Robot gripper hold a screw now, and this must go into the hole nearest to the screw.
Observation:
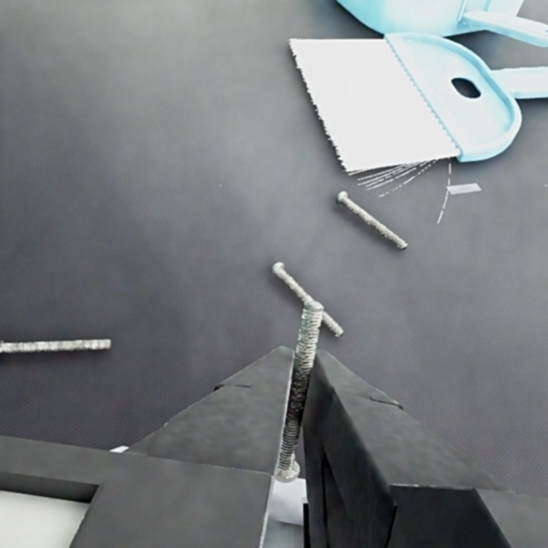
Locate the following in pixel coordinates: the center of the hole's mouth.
(318, 502)

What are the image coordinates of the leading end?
(282, 475)

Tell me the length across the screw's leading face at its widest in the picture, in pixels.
31

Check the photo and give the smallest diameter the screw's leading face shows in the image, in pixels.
21

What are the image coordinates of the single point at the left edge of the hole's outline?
(299, 499)

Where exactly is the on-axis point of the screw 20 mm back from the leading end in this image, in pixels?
(296, 400)

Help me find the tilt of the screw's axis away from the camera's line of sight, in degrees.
49.8

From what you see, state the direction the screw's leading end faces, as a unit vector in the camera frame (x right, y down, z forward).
[-0.14, 0.93, 0.33]

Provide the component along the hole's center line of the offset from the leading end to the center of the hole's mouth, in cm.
0.53

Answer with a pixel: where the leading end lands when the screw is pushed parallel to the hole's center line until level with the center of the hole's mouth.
(279, 500)

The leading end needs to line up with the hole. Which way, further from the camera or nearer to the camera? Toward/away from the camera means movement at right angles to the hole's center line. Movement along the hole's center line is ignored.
Further

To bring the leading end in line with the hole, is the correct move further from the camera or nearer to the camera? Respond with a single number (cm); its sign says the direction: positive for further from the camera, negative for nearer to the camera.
0.25

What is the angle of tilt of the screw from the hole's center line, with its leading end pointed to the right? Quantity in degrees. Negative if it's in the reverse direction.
-4.2

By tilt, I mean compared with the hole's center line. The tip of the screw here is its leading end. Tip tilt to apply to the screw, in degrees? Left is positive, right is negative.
-4.2°

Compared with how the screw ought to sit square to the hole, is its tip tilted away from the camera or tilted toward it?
Away from the camera

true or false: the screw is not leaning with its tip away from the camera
false

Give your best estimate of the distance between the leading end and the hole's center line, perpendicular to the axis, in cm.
0.90
